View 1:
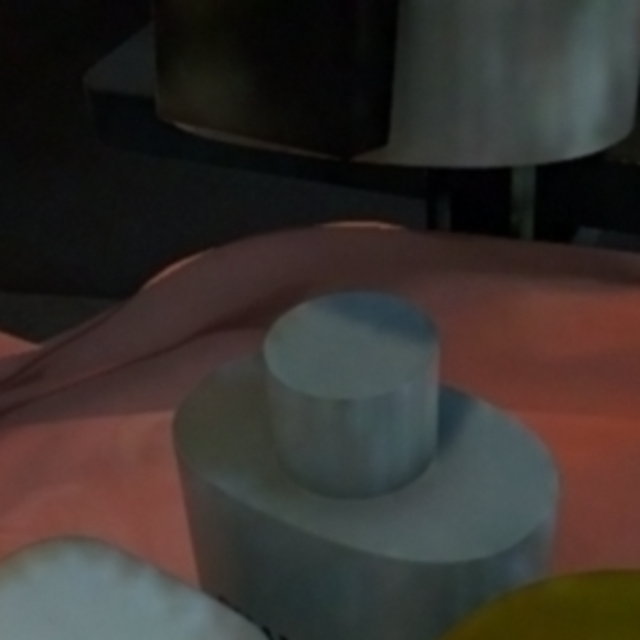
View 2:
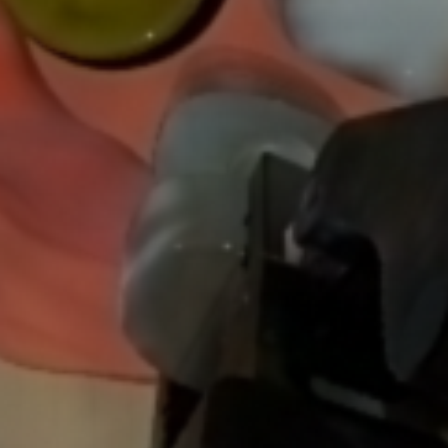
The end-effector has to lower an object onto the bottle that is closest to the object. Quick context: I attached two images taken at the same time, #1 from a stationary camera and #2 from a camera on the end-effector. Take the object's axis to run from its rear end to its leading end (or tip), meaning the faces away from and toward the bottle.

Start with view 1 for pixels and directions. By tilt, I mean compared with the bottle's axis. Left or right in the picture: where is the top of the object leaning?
Right

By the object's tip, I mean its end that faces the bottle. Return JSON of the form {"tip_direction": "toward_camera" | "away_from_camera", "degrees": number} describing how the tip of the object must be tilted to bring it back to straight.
{"tip_direction": "away_from_camera", "degrees": 15}

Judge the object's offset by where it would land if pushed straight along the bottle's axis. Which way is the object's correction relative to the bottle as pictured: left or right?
Left

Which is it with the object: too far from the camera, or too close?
Too far from the camera, 6.3 mm.
